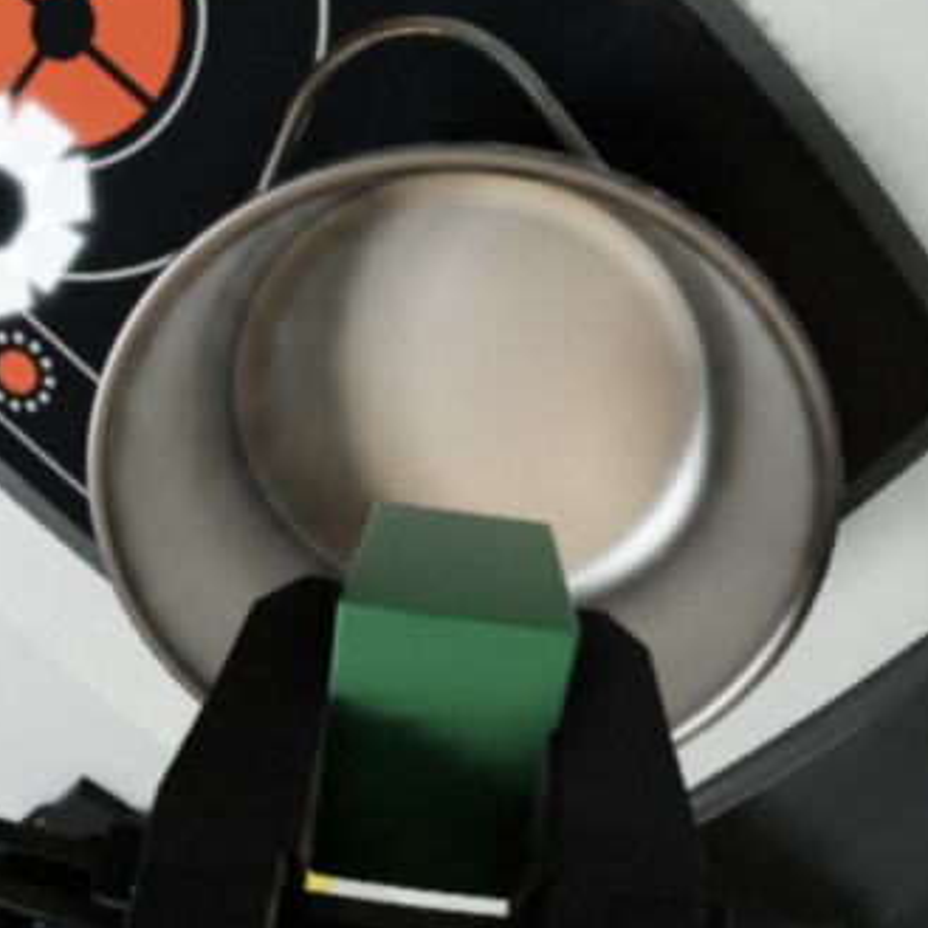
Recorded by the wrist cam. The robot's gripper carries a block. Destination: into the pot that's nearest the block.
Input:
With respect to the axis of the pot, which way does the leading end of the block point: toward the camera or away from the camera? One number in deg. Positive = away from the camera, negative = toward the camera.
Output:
14
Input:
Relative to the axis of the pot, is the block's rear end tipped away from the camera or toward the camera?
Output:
Toward
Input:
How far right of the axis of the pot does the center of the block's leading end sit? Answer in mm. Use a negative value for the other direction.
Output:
-1
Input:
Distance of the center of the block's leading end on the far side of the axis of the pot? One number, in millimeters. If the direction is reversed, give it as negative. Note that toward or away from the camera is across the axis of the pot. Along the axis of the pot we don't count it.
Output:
8
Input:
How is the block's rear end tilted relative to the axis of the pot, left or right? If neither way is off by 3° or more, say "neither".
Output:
neither
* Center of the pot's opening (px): (458, 547)
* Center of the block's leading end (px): (446, 630)
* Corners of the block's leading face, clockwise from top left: (376, 498), (552, 522), (508, 747), (348, 725)
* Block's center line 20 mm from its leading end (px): (441, 694)
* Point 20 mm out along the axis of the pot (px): (450, 628)
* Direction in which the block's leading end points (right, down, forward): [0.10, -0.18, 0.98]
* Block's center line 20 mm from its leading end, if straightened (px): (436, 724)
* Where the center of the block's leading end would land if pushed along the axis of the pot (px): (450, 590)
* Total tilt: 14°
